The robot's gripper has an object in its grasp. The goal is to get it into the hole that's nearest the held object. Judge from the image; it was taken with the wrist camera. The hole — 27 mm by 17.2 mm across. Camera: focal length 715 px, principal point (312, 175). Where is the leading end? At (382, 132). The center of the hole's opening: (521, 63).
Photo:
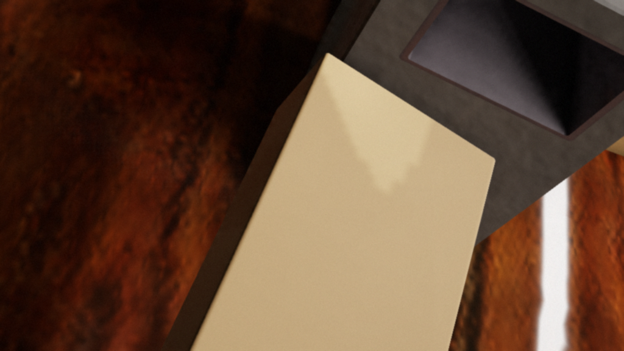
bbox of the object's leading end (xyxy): [276, 49, 497, 200]
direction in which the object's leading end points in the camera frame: [0.33, -0.78, 0.53]
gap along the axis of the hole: 17.4 mm
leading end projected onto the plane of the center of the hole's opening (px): (410, 38)
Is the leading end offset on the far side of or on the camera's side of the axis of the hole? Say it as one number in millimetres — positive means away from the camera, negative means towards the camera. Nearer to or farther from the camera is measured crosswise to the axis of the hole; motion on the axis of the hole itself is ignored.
-0.5
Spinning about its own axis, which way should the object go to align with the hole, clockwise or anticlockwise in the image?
It should go anticlockwise.
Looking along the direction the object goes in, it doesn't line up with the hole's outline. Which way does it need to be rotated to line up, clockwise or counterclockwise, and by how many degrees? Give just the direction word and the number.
counterclockwise 7
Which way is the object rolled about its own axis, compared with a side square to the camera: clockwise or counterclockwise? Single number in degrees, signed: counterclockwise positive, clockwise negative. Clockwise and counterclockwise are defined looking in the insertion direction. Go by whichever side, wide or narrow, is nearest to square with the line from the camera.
-19
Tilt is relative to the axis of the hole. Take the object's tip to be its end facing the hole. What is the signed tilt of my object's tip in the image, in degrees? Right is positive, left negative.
3°
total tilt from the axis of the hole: 3°
